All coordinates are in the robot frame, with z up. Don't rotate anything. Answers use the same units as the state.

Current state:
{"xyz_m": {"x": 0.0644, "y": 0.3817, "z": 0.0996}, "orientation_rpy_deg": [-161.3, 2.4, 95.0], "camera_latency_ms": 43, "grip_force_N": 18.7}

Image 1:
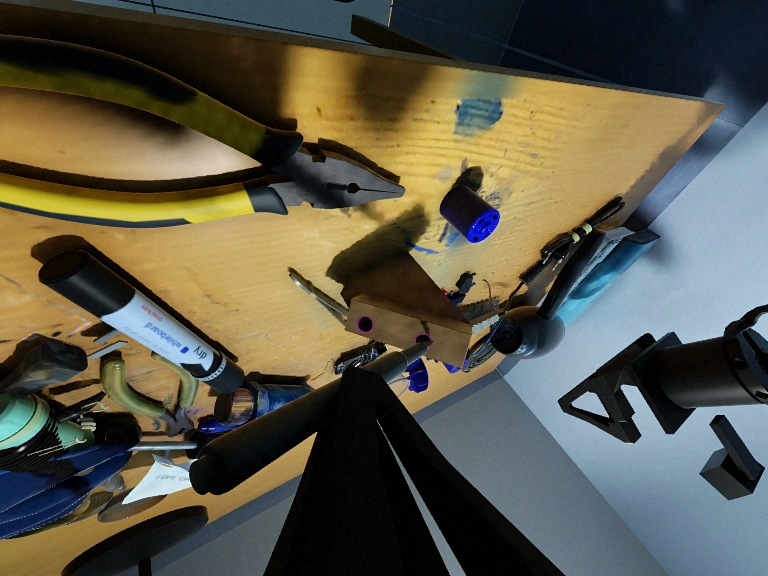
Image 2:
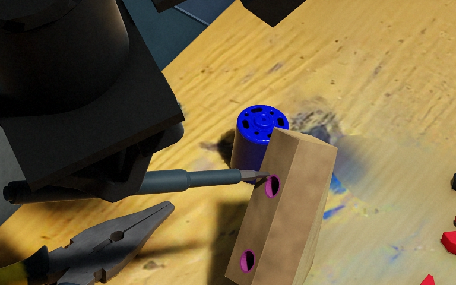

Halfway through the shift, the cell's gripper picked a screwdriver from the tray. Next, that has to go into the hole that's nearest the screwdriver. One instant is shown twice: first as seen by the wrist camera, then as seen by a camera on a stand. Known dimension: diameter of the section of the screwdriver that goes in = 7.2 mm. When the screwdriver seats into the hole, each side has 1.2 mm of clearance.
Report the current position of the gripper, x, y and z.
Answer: {"x": 0.0644, "y": 0.3817, "z": 0.0996}
